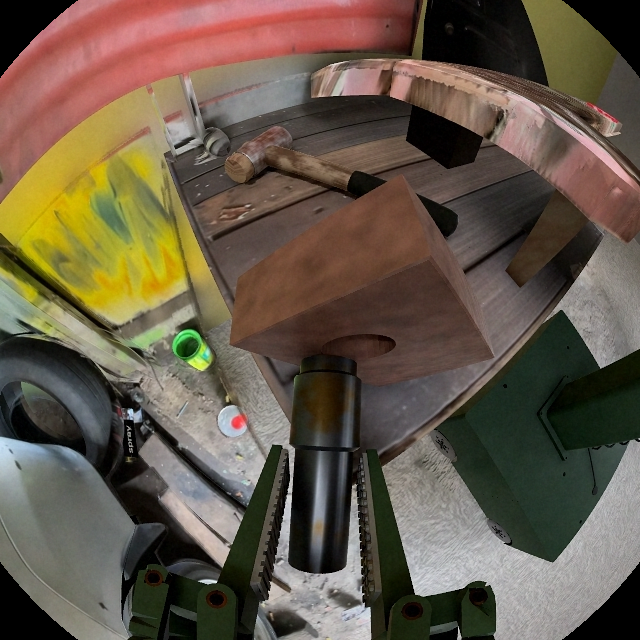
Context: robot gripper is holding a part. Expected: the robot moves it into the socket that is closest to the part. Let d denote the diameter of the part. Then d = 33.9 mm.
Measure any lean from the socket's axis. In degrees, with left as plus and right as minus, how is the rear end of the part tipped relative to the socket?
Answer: +4.6°
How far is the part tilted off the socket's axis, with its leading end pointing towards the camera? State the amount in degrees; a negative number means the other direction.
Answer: -0.8
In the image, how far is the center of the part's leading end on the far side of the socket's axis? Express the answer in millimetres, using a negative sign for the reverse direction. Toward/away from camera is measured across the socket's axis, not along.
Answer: 8
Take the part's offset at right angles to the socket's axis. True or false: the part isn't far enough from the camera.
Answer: False
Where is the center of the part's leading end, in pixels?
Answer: (329, 360)
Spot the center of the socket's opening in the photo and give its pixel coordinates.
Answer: (358, 348)
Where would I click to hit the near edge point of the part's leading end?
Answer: (327, 351)
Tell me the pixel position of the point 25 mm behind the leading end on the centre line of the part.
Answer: (326, 408)
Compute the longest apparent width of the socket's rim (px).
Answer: 75
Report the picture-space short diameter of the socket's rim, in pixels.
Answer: 25
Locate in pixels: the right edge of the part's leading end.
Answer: (355, 360)
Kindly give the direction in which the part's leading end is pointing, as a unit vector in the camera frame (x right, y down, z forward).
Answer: [0.06, -0.90, 0.44]
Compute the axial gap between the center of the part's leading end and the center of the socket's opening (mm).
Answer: 3
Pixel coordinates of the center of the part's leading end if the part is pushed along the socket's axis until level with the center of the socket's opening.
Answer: (328, 355)
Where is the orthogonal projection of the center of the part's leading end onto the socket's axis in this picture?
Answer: (358, 353)
